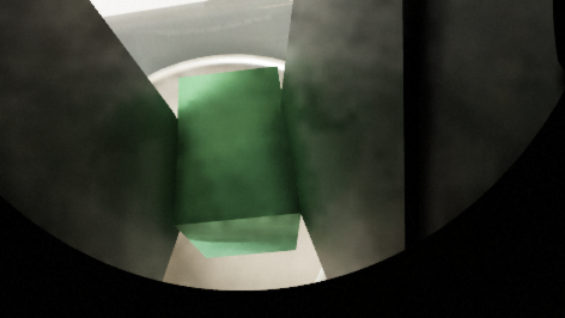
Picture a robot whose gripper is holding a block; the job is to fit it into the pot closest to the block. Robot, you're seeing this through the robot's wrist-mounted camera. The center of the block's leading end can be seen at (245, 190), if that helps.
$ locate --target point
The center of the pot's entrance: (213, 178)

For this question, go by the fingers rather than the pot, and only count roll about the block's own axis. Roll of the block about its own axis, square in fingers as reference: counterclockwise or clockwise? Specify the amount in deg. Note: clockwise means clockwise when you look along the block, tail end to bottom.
clockwise, 1°

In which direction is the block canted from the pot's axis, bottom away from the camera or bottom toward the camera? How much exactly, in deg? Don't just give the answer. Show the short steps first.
If it were straight, the block would be seen about 24° from end-on
It's seen about 20° from end-on
Its tail end leans 24 - 20 = 4° toward the camera, so its bottom points away from the camera
Final answer: away, 4°

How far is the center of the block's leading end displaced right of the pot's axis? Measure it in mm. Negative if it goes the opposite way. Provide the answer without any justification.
8.7

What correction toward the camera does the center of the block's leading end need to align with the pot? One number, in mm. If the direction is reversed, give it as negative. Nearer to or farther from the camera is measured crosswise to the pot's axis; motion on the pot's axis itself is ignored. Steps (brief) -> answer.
Bottom at (245, 190), pot at (213, 178)
Gap along the axis ≈ 6.8 mm
Pushed straight in, it lands at (247, 198)
Its miss has a component of 30.8 px toward the camera
Scale that way ≈ 2.7 px/mm
Offset = 30.8 / 2.7 = 11.4 mm
Final answer: -11.4

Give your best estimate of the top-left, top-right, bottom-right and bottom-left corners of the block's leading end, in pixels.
(204, 141), (278, 133), (296, 250), (206, 258)

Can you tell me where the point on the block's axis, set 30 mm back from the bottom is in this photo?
(235, 149)

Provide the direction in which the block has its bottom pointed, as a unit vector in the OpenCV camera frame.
[0.11, 0.54, 0.83]

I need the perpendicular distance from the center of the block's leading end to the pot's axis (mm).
14.4 mm
